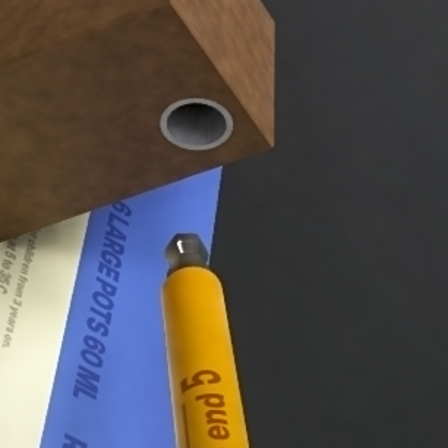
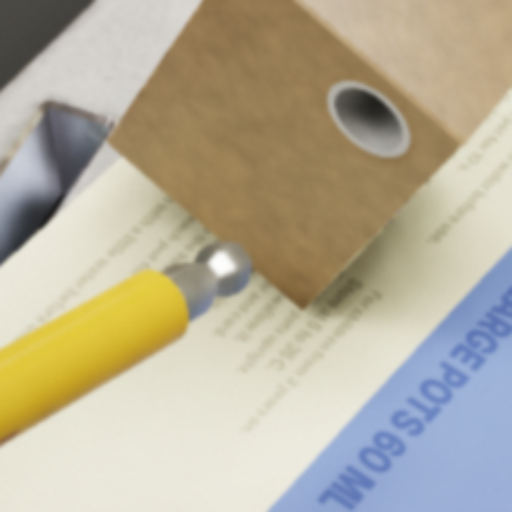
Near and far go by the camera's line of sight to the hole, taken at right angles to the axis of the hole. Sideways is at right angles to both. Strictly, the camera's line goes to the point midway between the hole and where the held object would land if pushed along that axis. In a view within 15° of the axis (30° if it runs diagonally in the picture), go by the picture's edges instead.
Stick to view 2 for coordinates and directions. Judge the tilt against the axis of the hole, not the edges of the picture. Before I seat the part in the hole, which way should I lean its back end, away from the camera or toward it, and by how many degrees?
Away from the camera, by 15.0 degrees.

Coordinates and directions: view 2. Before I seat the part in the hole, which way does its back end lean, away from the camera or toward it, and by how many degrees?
Toward the camera, by 15.0 degrees.

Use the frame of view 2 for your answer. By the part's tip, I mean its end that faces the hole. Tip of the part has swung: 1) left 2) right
2

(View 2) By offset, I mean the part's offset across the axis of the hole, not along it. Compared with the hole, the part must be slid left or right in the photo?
Right
